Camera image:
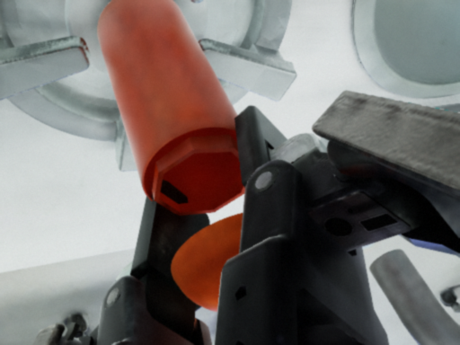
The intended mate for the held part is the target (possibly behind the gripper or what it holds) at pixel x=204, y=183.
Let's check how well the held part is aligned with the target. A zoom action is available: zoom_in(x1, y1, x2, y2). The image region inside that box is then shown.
zoom_in(70, 65, 350, 345)
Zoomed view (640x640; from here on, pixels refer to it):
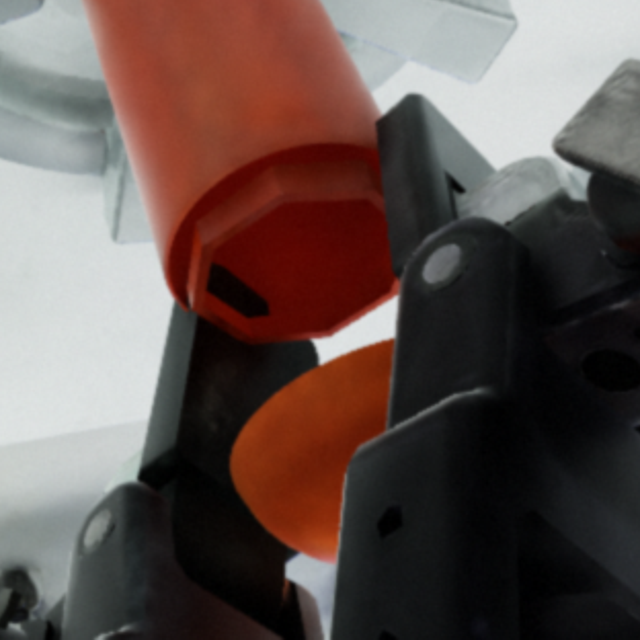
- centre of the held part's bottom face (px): [382, 425]
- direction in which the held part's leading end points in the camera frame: [-0.28, -0.74, 0.61]
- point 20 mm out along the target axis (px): [350, 404]

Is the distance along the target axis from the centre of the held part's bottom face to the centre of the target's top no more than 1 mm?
no
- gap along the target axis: 2.23 cm
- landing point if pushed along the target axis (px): [332, 277]

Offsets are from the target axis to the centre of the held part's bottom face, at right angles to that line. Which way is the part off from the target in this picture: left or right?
right

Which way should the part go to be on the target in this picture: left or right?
left

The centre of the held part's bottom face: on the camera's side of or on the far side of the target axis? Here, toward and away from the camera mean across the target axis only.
far side
